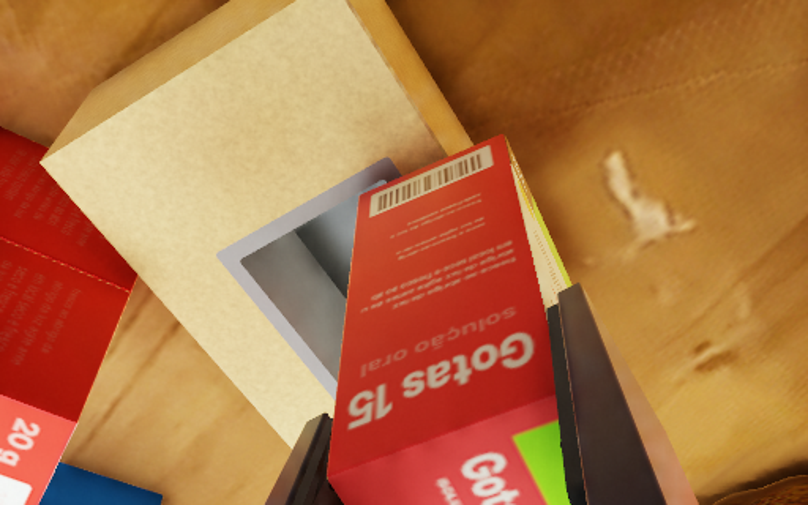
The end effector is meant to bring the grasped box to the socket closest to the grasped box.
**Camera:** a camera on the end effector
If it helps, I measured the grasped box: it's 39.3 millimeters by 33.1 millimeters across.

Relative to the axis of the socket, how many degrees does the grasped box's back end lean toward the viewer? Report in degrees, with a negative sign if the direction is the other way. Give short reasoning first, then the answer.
If it were straight, the grasped box would be seen about 30° from end-on
It's seen about 28° from end-on
Its back end leans 30 - 28 = 2° toward the viewer, so its leading end points away from the viewer
Answer: 2
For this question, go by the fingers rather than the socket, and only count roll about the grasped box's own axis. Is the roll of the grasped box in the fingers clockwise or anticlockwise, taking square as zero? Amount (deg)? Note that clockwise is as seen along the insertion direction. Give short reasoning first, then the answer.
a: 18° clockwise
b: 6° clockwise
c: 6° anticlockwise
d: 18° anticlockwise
Across its leading end, its midline runs from [397, 268] to [539, 210]
Square in the fingers, that would run from [401, 274] to [535, 204]
So it's rolled about 6° clockwise
Answer: b
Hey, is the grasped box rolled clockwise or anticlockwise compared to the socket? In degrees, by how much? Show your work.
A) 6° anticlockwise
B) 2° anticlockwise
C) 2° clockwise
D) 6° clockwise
Across its leading end, its midline runs from [397, 268] to [539, 210]
Matched to the socket, that would run from [401, 274] to [535, 204]
So it's rolled about 6° clockwise
Answer: D
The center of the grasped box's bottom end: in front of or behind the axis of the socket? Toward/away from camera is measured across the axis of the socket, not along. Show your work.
Leading end at [467, 240], socket at [364, 293]
Gap along the axis ≈ 2.4 mm
Pushed straight in, it lands at [466, 234]
Its miss has a component of 50.9 px toward the viewer
Scale that way ≈ 3.9 px/mm
Offset = 50.9 / 3.9 = 13.1 mm
Answer: in front
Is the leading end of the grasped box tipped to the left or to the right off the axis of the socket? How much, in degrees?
right, 2°
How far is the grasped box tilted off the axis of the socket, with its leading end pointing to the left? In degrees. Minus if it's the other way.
-2
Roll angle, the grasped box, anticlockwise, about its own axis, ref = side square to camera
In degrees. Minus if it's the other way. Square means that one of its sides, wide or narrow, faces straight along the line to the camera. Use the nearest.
18
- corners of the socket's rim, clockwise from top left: [238, 260], [384, 178], [484, 324], [346, 394]
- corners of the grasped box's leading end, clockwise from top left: [357, 194], [503, 131], [571, 283], [434, 337]
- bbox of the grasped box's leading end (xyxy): [357, 131, 571, 337]
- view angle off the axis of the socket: 32°
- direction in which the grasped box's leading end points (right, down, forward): [0.01, -0.47, 0.88]
